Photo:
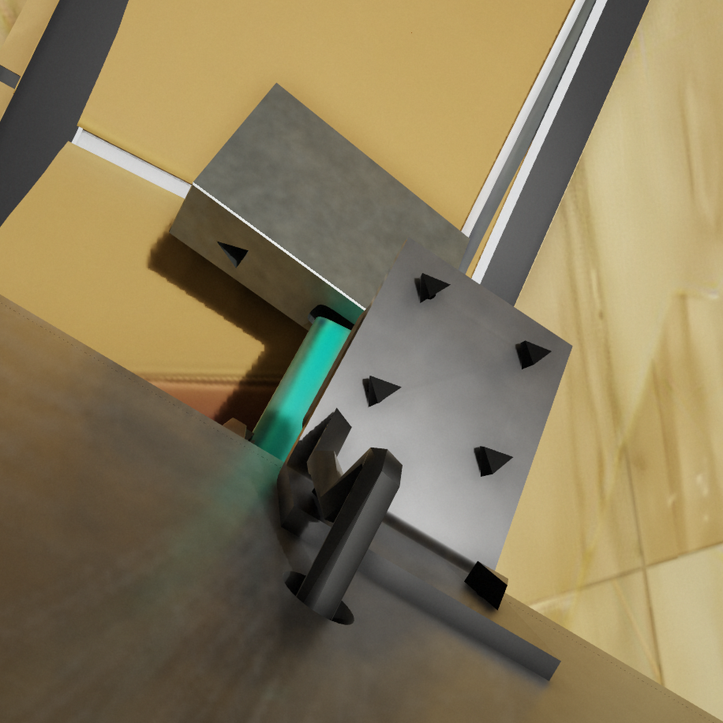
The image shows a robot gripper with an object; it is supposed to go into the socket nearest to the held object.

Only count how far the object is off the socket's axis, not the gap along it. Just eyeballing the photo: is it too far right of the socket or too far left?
It's too far right.
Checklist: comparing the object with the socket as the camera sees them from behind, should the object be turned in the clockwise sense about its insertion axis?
Yes
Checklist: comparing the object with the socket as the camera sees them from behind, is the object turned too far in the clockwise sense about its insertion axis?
No
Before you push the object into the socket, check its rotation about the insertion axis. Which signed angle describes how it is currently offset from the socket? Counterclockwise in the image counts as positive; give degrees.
+14°
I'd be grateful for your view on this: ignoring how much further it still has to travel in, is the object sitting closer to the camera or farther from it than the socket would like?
farther
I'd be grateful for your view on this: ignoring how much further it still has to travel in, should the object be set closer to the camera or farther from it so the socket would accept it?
closer
